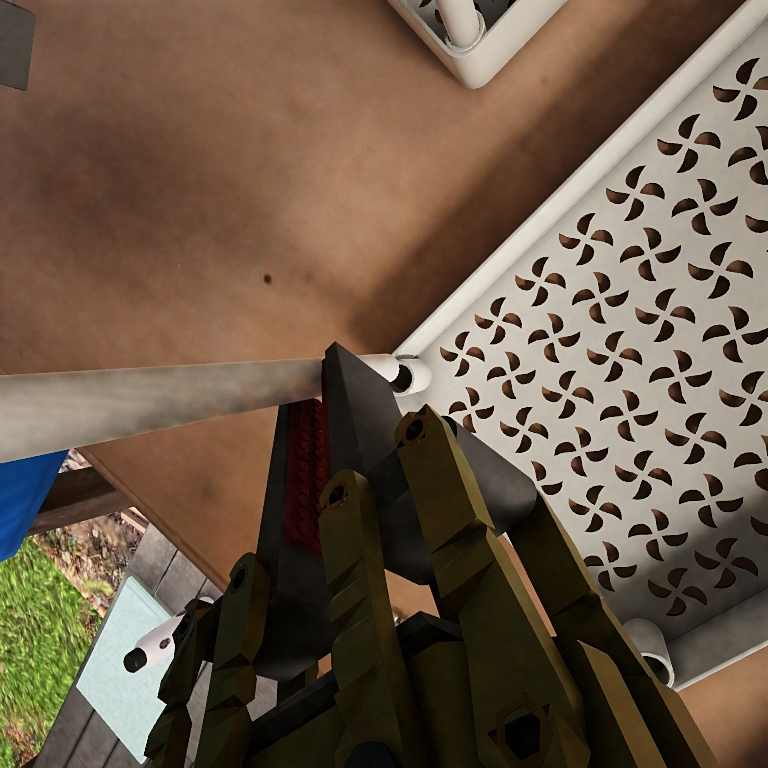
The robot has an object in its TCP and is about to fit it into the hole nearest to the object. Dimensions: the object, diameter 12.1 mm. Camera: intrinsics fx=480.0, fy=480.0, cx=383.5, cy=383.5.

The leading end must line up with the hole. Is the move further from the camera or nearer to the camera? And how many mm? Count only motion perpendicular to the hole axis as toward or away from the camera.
1 mm nearer
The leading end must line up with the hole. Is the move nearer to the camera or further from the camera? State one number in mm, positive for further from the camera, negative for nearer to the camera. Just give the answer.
-1
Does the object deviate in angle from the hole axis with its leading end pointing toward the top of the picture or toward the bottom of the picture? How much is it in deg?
1 deg up
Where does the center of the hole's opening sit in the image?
(398, 378)
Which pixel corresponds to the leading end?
(385, 368)
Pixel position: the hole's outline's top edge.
(396, 363)
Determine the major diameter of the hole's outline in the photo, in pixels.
28
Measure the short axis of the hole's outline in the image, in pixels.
26
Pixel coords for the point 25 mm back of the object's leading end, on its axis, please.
(360, 371)
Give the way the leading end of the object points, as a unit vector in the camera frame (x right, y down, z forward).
[0.37, -0.08, 0.92]
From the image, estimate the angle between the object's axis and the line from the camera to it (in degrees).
22
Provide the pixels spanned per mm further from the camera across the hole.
2.1
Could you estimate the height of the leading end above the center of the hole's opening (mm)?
10
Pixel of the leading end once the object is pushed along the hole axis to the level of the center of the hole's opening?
(394, 367)
